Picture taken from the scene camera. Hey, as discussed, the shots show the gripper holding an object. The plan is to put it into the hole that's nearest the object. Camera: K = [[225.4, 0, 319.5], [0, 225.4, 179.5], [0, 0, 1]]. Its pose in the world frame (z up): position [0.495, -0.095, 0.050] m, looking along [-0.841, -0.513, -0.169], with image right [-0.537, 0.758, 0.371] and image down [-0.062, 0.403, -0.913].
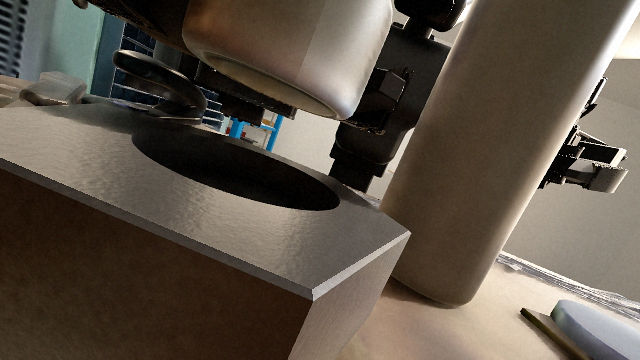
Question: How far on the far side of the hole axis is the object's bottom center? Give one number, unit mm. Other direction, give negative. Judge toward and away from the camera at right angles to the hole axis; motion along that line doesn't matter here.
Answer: 15

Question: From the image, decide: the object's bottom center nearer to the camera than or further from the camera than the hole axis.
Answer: Further

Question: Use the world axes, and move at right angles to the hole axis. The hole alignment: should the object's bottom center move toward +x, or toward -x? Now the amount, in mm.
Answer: +x, 8 mm

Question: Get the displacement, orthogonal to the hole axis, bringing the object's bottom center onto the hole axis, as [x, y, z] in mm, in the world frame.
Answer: [8.5, 12.1, 0.0]

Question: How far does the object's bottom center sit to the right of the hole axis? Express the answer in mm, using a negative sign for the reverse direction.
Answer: -1

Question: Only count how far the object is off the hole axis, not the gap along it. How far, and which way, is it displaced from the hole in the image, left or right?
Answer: 1 mm left

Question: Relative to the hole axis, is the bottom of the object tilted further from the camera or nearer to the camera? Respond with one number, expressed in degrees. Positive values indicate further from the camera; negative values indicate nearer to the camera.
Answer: -1.3

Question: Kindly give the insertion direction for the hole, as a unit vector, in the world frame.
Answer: [0.00, 0.00, -1.00]

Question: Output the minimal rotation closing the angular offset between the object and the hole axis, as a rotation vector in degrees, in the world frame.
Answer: [-1, 1, 0]

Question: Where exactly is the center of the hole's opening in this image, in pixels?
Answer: (252, 165)

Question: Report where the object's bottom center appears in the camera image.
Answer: (273, 91)

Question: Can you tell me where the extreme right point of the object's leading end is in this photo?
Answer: (342, 122)

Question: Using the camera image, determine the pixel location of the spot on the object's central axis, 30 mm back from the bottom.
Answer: (302, 8)

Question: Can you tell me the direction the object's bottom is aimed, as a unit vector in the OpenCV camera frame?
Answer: [-0.37, 0.92, 0.15]

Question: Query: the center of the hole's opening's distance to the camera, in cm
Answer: 7.9 cm

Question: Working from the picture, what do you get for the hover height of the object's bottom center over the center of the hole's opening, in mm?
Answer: 26 mm

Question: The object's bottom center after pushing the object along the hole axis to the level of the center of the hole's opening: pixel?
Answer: (250, 156)

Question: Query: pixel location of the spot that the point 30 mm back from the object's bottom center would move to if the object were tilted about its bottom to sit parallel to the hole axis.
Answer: (301, 7)

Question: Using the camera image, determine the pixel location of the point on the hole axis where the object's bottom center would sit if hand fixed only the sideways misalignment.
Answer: (278, 88)

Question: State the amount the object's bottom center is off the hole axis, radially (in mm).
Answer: 15 mm

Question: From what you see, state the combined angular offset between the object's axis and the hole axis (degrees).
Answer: 1.4°
